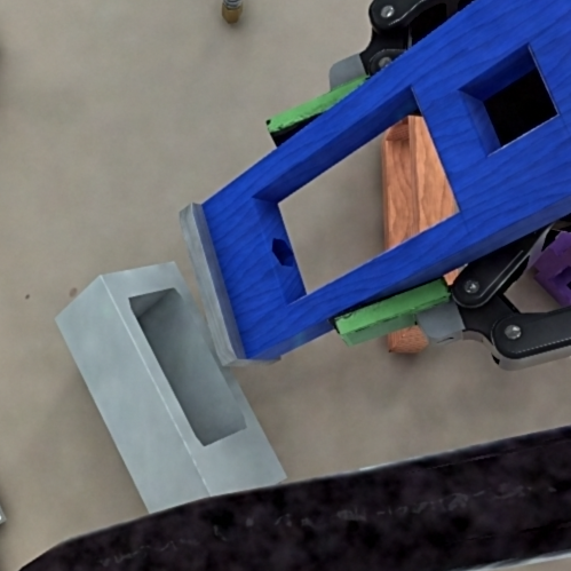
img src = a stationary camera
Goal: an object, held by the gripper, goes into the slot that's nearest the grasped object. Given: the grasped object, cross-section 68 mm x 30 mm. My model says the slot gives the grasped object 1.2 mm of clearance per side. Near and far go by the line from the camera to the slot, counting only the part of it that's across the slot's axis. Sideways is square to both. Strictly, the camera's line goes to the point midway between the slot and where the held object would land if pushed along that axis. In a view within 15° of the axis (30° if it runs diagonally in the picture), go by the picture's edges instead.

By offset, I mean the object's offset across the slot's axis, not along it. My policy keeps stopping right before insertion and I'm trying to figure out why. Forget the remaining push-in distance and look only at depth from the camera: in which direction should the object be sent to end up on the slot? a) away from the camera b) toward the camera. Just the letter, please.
b
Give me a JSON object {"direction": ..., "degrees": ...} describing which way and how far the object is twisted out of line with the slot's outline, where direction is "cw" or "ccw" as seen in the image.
{"direction": "cw", "degrees": 13}
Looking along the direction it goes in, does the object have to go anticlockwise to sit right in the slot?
Yes
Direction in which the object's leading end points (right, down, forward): [-0.62, 0.35, 0.71]
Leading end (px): (222, 289)
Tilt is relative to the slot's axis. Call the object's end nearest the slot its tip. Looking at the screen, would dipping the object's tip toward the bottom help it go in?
Yes
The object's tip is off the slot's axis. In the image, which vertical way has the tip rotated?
Up
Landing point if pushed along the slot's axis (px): (179, 322)
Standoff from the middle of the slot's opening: 29.6 mm
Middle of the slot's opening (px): (188, 363)
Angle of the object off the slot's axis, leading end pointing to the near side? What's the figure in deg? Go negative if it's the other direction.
1
